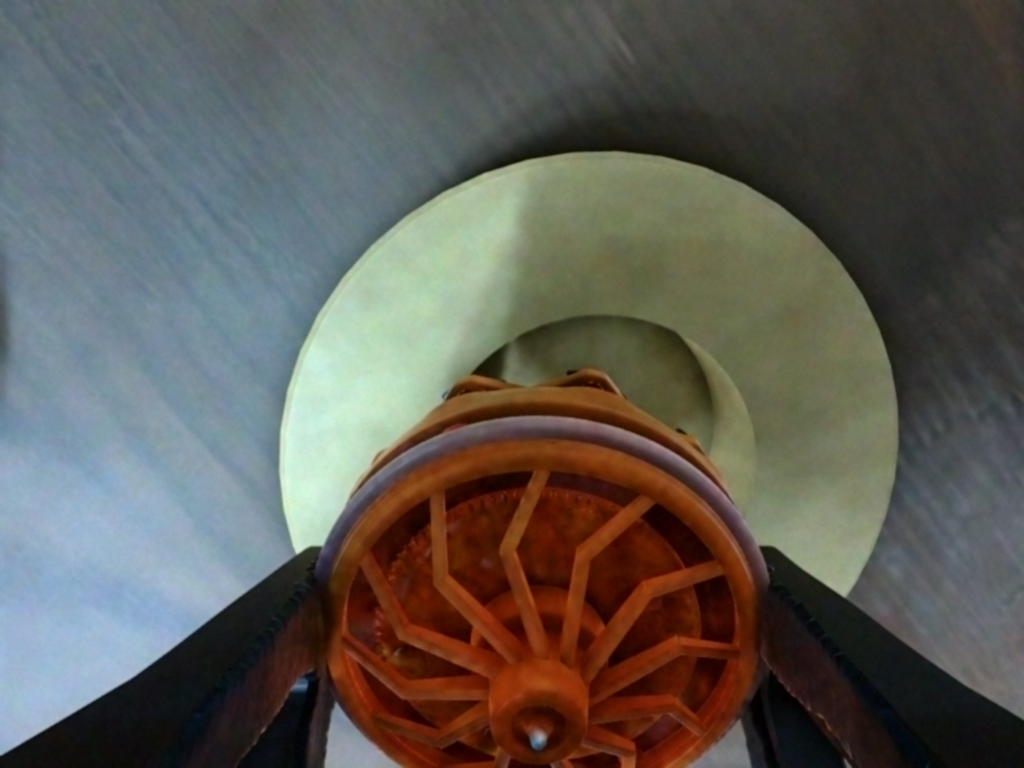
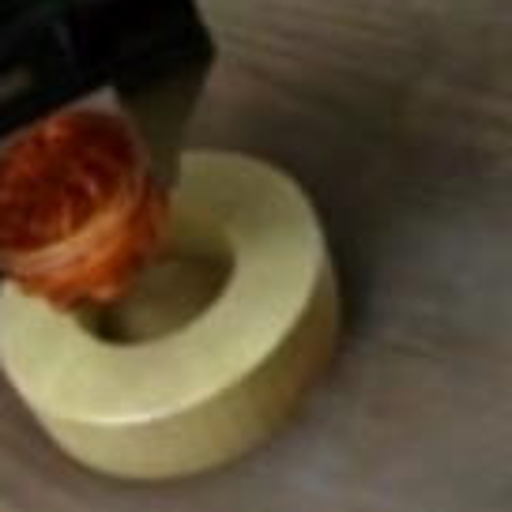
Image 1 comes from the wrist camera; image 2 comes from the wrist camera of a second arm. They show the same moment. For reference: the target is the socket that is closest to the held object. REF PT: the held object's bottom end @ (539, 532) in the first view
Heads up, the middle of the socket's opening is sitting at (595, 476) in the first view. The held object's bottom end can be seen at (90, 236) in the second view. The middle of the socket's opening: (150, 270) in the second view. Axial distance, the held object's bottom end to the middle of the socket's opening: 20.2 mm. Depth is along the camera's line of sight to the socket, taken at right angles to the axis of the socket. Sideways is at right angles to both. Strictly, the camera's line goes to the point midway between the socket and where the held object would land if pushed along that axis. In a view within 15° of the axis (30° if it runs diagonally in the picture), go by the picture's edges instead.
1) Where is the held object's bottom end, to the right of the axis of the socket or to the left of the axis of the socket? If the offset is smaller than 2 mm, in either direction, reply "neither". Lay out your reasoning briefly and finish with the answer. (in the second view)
Leading end at (90, 236), socket at (150, 270)
Gap along the axis ≈ 20.2 mm
Pushed straight in, it lands at (116, 286)
Its miss has a component of 37.5 px to the left
Scale that way ≈ 3.4 px/mm
Offset = 37.5 / 3.4 = 11.0 mm
Final answer: left
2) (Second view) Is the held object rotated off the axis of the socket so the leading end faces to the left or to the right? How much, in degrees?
right, 6°
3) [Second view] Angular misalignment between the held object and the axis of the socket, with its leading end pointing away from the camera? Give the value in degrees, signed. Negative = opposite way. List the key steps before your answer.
Leading end at (90, 236)
30 mm back along its center line: (42, 162)
If it were straight, that would be at (50, 151)
The difference has a component of 5.5 px nearer to the camera
At about 2.19 px/mm, that's 5.5 / 2.19 = 2.5 mm
Its back end leans asin(2.5 / 30) = 5° that way, so its leading end points further from the camera
Final answer: 5
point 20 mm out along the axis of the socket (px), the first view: (618, 529)
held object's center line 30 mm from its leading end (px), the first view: (538, 687)
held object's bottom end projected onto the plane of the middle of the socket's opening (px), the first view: (528, 478)
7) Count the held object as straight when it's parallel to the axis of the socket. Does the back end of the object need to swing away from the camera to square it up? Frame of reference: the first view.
No
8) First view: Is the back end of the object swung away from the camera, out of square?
Yes
